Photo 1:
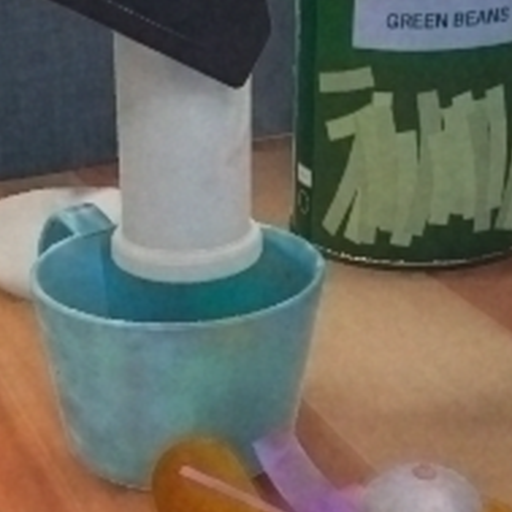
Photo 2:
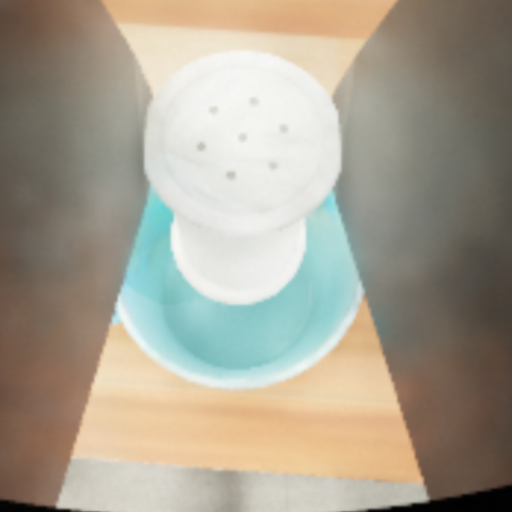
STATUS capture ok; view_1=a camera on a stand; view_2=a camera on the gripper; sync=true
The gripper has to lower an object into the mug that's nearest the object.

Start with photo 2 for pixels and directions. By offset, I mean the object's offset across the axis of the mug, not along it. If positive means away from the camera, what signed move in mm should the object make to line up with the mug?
-2.3 mm

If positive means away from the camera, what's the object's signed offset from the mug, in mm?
+2.3 mm
